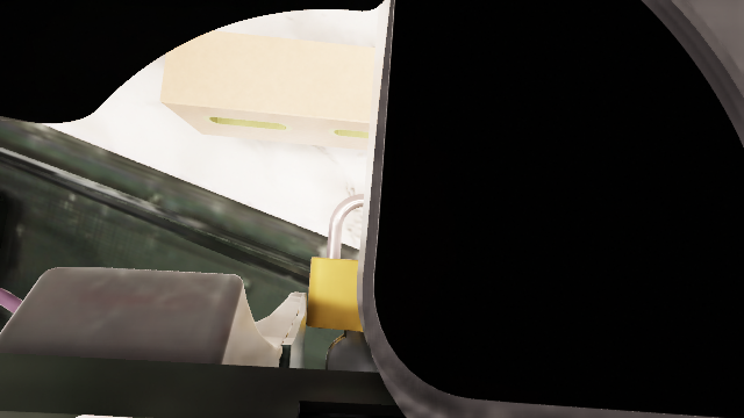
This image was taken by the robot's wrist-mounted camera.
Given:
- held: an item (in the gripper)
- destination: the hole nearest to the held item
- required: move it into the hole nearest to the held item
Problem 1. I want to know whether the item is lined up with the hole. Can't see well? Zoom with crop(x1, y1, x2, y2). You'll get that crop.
crop(220, 38, 600, 418)
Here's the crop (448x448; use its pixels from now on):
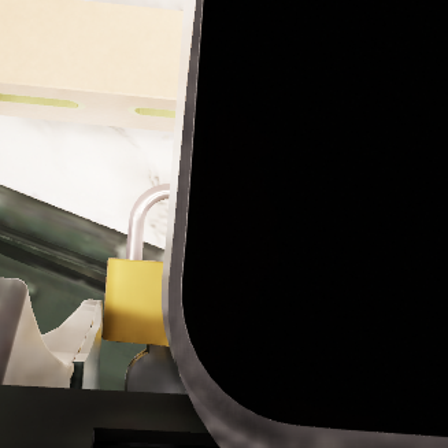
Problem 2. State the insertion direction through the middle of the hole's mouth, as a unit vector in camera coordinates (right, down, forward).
[0.09, -0.99, 0.10]
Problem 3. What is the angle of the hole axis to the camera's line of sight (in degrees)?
75.3
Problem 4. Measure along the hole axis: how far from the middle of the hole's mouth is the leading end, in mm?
24.6 mm
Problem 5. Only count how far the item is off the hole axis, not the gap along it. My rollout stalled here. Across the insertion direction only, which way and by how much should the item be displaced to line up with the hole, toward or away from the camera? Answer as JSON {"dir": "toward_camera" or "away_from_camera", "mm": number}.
{"dir": "away_from_camera", "mm": 11.4}
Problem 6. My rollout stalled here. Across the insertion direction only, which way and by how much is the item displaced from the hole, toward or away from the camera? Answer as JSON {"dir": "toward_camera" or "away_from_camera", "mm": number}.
{"dir": "toward_camera", "mm": 11.4}
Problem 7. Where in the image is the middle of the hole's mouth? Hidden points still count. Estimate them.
(178, 115)
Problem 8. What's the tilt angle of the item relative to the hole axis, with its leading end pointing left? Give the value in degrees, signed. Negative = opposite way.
+1.1
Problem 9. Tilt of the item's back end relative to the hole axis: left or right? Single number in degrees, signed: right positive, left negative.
+1.1
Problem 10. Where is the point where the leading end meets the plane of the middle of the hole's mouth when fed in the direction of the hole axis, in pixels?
(179, 105)
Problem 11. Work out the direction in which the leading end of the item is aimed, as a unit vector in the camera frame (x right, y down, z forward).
[0.07, -0.99, 0.11]
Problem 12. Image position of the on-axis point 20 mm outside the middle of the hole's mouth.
(173, 173)
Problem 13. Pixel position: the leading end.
(172, 183)
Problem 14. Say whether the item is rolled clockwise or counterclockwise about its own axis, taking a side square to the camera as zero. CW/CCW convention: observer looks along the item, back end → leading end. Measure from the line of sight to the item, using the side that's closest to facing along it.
counterclockwise
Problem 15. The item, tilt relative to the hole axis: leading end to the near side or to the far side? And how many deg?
0.6° to the far side
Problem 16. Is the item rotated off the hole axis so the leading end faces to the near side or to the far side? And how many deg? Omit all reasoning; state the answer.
0.6° to the far side
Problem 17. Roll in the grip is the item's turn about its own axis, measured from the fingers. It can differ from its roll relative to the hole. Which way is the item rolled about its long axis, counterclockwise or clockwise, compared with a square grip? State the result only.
counterclockwise
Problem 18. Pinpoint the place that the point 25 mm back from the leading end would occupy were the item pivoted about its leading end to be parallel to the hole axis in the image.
(164, 264)
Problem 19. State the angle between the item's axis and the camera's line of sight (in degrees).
82.0
